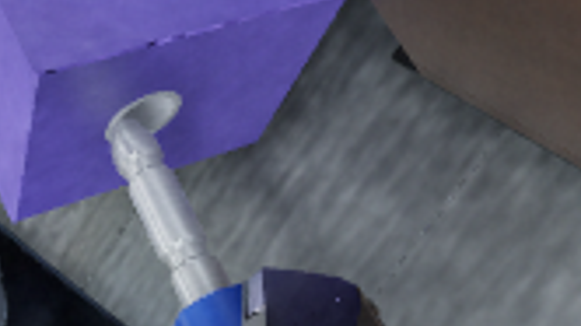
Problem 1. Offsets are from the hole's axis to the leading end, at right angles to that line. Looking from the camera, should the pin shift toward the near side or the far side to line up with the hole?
Far side

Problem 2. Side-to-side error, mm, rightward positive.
-6 mm

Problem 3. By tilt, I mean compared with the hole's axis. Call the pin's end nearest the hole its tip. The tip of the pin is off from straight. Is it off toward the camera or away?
away

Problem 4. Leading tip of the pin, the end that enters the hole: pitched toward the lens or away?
Away

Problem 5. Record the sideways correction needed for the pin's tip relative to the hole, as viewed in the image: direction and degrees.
Left, 2°
